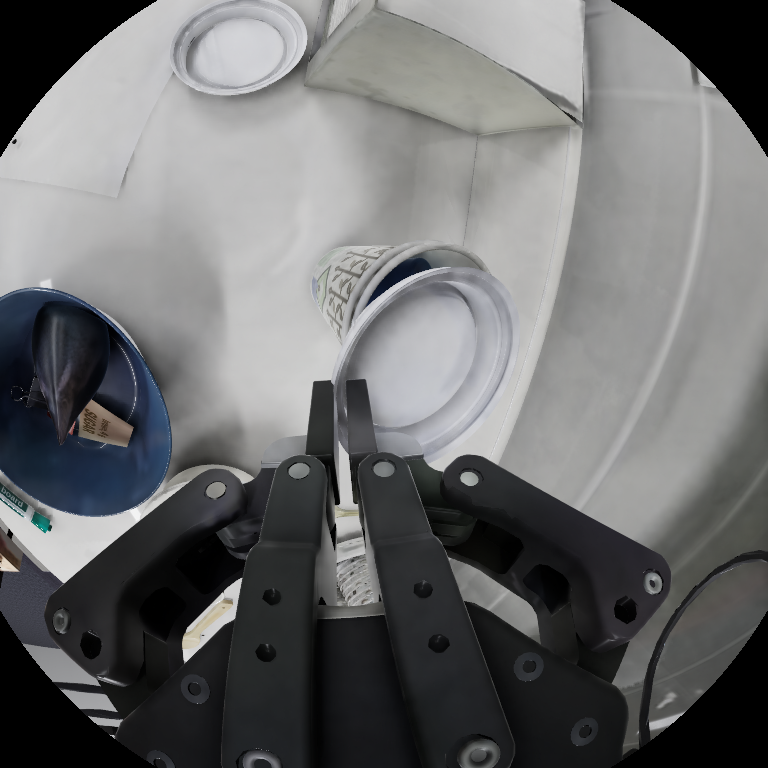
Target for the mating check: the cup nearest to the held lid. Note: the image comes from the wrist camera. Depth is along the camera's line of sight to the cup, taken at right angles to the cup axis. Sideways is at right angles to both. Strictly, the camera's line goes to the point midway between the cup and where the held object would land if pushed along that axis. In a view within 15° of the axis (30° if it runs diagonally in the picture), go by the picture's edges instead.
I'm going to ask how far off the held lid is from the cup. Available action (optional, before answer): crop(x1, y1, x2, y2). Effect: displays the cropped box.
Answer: crop(100, 120, 500, 520)
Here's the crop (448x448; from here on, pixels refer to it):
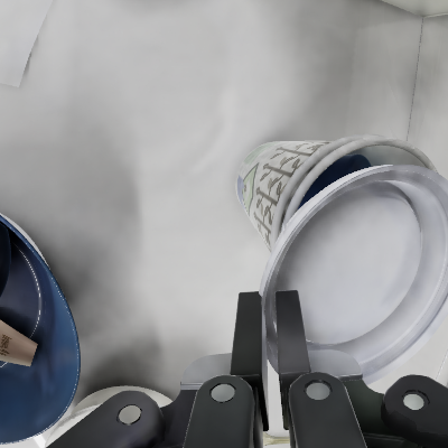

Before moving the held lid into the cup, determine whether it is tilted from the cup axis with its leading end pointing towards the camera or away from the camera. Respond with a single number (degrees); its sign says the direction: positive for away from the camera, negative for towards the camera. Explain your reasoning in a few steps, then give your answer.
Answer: If it were straight, the held lid would be seen about 43° from end-on
It's seen about 44° from end-on
Its tail end leans 44 - 43 = 1° away from the camera, so its leading end points towards the camera
Final answer: -1

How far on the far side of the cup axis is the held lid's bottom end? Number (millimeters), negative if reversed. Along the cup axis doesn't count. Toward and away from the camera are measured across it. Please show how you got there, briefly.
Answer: Leading end at (353, 269), cup at (376, 240)
Gap along the axis ≈ 11.5 mm
Pushed straight in, it lands at (338, 258)
Its miss has a component of 21.8 px towards the camera
Scale that way ≈ 1.75 px/mm
Offset = 21.8 / 1.75 = 12.5 mm
Final answer: -12.5

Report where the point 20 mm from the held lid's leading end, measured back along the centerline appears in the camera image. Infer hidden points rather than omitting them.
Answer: (383, 294)

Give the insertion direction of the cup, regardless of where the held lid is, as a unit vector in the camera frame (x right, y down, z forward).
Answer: [-0.46, -0.48, 0.75]

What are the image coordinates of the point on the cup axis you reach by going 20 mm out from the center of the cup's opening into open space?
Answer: (406, 258)

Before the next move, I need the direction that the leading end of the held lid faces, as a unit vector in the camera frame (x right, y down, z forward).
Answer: [-0.47, -0.49, 0.73]

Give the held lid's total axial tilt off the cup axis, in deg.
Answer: 1°
